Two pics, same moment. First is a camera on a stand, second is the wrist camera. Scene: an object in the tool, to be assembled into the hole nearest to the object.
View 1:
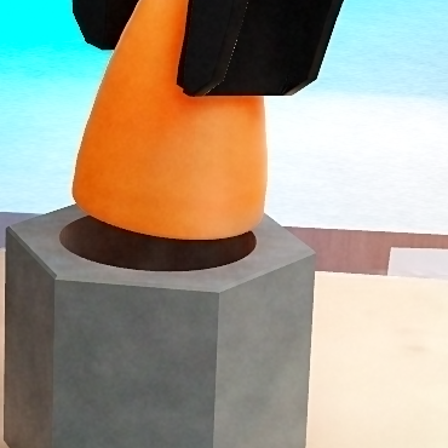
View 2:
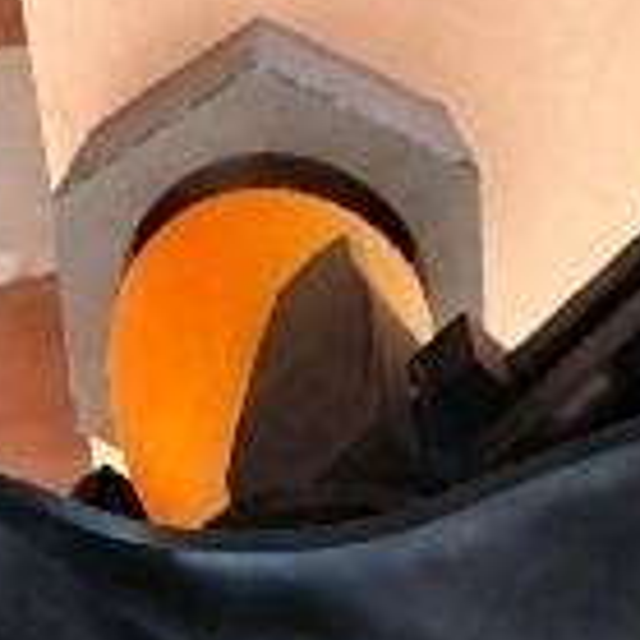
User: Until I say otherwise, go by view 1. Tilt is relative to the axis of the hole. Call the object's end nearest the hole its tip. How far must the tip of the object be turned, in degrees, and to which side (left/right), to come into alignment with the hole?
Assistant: 5 degrees, right
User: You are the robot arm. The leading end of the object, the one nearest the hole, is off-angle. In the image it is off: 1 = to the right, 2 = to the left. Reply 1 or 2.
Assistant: 2
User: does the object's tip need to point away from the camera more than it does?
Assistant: no
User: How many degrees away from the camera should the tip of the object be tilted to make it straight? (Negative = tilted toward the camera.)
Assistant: -2°
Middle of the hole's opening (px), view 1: [160, 237]
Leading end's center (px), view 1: [169, 205]
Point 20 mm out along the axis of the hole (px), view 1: [163, 135]
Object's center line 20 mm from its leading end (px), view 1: [182, 104]
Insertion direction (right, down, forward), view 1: [-0.06, 0.95, 0.30]
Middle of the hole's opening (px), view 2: [273, 304]
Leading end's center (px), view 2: [272, 333]
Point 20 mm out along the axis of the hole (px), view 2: [273, 359]
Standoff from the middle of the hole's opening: 6.6 mm
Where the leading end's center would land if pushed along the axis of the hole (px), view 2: [272, 316]
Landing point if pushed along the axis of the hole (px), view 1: [168, 238]
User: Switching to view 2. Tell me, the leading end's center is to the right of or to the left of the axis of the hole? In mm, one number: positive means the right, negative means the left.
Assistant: -0.1
